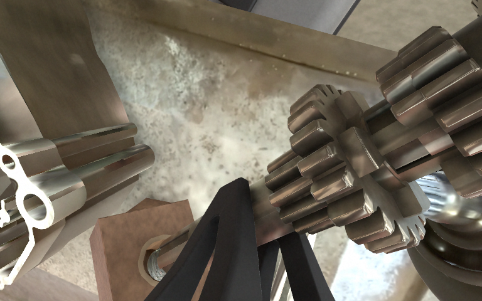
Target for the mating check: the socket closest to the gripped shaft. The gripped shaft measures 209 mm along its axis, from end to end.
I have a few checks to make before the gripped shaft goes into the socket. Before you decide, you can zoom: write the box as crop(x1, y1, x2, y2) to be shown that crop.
crop(100, 191, 210, 301)
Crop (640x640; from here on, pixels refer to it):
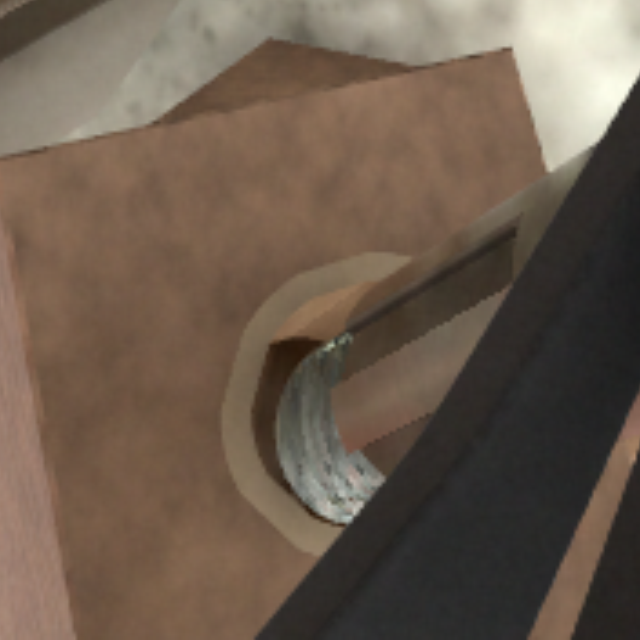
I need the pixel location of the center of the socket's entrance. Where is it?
[370, 400]
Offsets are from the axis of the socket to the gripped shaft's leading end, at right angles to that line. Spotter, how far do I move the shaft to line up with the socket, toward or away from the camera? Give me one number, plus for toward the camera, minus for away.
-2.9 mm
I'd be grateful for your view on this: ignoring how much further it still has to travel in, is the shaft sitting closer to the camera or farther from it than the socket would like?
closer
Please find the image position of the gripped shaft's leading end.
[357, 429]
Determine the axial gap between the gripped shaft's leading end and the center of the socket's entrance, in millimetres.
2.2 mm
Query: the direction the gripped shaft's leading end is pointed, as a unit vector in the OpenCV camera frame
[-0.63, 0.49, 0.61]
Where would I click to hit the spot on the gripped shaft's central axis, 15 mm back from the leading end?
[433, 388]
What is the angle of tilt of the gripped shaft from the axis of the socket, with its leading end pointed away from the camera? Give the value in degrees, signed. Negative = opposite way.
-11
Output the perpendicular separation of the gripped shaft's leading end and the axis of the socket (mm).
3.4 mm
